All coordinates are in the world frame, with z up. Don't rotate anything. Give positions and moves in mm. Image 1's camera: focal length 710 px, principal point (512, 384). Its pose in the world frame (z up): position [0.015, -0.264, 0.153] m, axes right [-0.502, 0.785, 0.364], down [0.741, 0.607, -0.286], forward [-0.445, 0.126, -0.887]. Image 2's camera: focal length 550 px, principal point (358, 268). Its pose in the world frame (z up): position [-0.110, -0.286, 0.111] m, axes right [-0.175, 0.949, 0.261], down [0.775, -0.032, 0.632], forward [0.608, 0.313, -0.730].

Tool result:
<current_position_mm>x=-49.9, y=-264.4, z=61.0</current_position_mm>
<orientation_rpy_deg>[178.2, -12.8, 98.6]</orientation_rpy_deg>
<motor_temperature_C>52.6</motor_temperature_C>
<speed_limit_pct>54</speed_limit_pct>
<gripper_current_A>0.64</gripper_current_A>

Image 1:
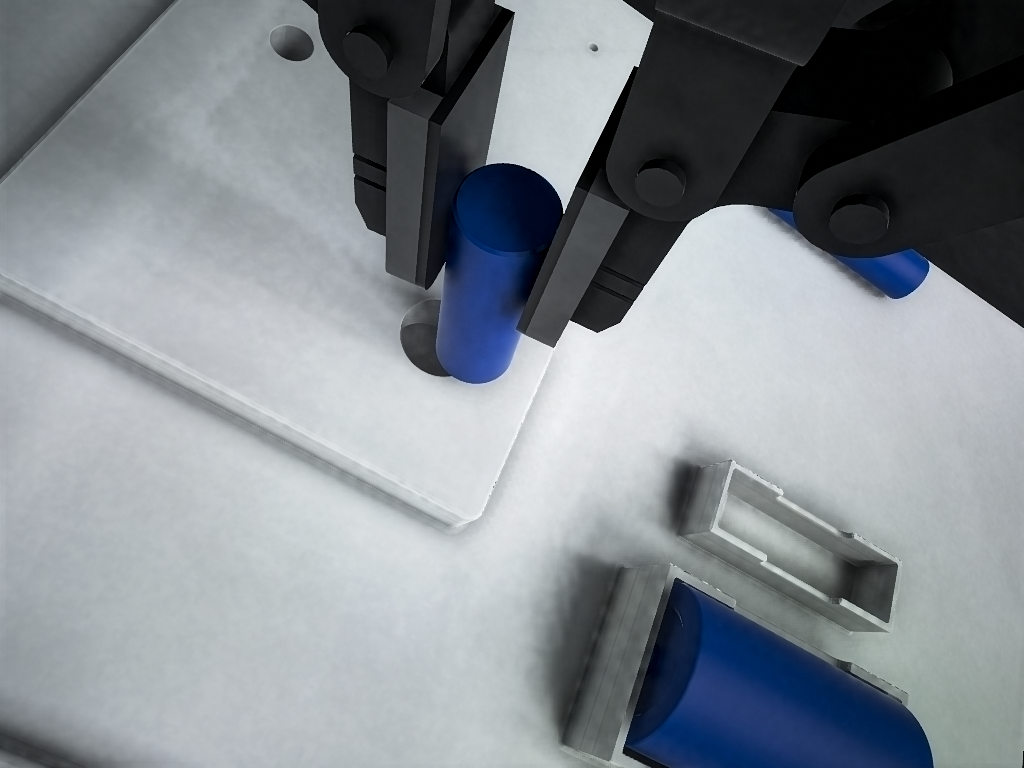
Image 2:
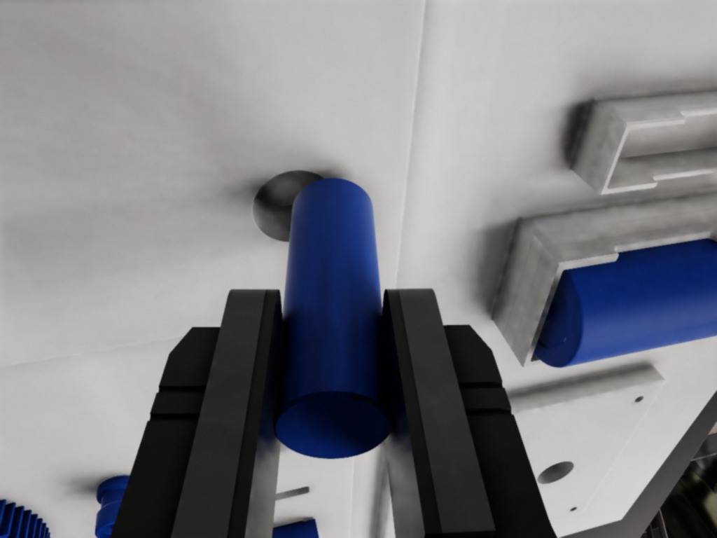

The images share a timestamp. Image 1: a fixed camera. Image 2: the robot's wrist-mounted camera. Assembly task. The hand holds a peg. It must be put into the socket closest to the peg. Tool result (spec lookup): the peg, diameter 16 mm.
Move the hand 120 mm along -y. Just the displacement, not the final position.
x=0.0, y=-120.0, z=0.0
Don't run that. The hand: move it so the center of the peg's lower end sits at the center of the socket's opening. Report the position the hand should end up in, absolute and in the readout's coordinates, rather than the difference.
x=-48.6, y=-271.3, z=58.0
